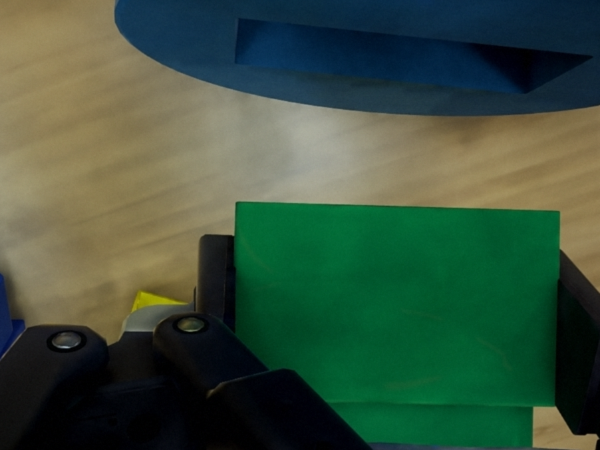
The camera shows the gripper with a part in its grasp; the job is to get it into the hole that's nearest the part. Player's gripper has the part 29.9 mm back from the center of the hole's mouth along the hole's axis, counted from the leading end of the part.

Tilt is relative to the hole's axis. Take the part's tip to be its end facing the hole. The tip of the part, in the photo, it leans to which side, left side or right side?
left
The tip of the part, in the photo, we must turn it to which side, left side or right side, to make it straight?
right
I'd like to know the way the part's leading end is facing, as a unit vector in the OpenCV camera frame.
[0.03, -1.00, 0.03]
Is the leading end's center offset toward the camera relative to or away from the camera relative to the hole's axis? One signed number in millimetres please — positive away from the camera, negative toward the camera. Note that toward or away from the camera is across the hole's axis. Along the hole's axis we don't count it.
9
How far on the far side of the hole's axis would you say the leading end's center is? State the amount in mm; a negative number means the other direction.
9
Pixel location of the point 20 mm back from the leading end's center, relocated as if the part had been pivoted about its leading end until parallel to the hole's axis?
(375, 305)
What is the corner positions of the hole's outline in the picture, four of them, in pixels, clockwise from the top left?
(235, 17), (595, 56), (525, 94), (234, 63)
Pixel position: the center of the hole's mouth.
(396, 60)
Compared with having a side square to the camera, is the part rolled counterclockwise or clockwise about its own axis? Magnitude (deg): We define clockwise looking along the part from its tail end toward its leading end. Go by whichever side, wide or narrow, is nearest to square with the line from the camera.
11.0° clockwise
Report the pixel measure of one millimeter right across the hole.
5.0
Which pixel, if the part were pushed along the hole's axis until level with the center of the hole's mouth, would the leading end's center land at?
(397, 71)
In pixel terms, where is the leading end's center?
(384, 211)
